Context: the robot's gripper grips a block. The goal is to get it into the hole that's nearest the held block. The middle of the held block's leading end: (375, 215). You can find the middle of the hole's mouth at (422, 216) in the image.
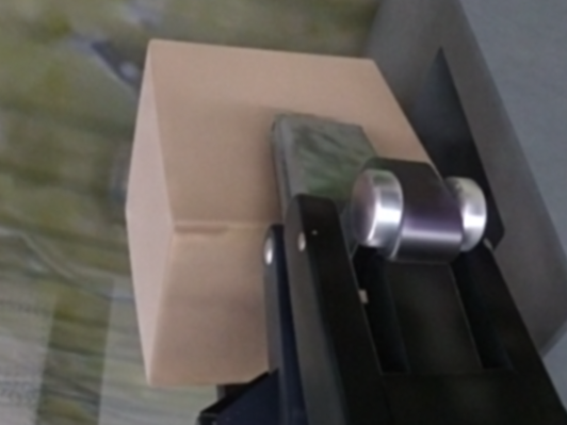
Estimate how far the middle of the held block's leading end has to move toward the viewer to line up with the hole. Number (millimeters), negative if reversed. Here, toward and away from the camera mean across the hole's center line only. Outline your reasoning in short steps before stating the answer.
Leading end at (375, 215), hole at (422, 216)
Gap along the axis ≈ 7.2 mm
Pushed straight in, it lands at (401, 217)
Its miss has a component of 20.8 px away from the viewer
Scale that way ≈ 1.36 px/mm
Offset = 20.8 / 1.36 = 15.3 mm
So: 15.3
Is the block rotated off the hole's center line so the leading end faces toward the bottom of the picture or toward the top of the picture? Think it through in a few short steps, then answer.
Leading end at (375, 215)
50 mm back along its center line: (187, 216)
If it were straight, that would be at (185, 191)
The difference has a component of 23.8 px toward the bottom of the picture
At about 4.05 px/mm, that's 23.8 / 4.05 = 5.9 mm
Its rear end leans asin(5.9 / 50) = 7° that way, so its leading end points toward the top of the picture
So: Up
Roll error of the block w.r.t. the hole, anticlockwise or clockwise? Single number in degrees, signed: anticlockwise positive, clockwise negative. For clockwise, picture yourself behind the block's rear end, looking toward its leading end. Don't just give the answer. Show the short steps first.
Across its leading end, its midline runs from (342, 141) to (417, 304)
Matched to the hole, that would run from (344, 137) to (415, 308)
So it's rolled about 4° anticlockwise
So: 4
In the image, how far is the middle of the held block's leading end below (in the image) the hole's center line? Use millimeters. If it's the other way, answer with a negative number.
0.8
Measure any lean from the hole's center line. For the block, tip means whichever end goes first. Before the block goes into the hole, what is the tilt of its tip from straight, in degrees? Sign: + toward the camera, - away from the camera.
-9°
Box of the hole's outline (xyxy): [370, 44, 505, 383]
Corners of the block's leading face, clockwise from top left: (373, 57), (466, 217), (378, 369), (316, 212)
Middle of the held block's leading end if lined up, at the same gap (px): (394, 214)
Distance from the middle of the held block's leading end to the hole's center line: 15.2 mm
